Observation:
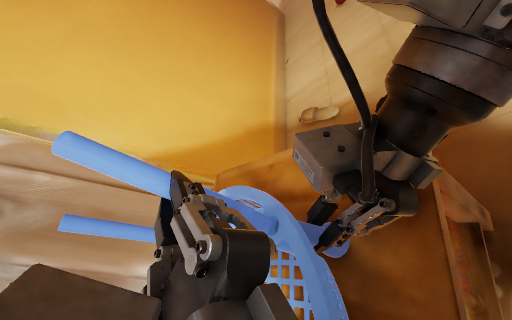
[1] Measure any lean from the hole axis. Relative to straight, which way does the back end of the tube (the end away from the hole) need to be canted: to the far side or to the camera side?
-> Camera side

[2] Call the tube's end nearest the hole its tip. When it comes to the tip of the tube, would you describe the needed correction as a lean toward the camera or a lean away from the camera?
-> Away

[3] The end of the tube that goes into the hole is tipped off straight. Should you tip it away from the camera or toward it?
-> away

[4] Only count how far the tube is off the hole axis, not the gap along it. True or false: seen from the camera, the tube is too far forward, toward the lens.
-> False

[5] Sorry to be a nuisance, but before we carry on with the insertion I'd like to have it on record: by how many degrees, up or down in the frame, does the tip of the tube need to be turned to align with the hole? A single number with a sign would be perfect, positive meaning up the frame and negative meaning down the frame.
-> +9°
